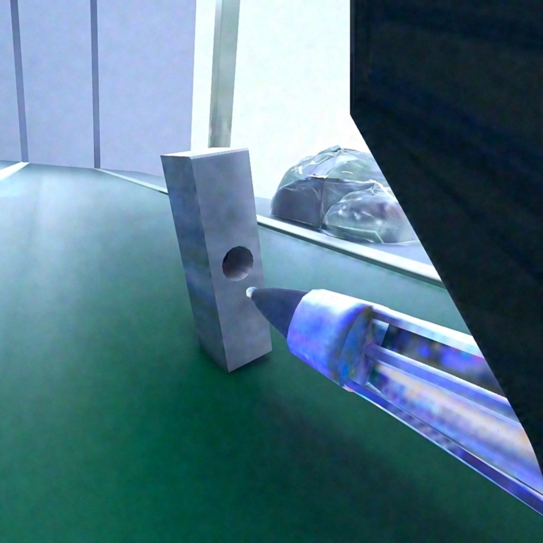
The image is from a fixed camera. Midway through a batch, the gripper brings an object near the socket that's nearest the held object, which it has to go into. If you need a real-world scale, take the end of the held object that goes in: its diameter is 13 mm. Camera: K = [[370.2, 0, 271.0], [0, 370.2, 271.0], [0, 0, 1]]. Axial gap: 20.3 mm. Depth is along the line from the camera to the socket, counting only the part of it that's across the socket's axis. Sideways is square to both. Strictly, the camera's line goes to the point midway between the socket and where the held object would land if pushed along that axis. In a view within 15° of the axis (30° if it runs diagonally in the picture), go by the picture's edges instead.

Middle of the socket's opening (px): [238, 263]
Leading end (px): [248, 291]
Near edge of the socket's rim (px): [224, 256]
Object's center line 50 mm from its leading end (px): [364, 347]
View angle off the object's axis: 39.0°
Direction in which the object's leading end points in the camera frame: [-0.61, -0.23, 0.76]
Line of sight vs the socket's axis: 34.7°
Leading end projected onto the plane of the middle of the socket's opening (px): [220, 275]
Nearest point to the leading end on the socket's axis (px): [267, 277]
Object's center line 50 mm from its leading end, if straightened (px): [359, 352]
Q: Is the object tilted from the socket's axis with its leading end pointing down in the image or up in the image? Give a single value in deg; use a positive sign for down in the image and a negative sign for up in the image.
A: 1.9
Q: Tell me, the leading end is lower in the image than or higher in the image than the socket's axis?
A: Lower
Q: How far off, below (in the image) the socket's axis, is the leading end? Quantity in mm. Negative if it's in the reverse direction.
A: 7.3
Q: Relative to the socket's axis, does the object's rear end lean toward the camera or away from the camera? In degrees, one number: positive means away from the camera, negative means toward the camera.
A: 0.9
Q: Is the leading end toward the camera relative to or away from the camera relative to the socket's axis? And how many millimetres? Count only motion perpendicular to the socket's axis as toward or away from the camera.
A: Toward, 4.7 mm
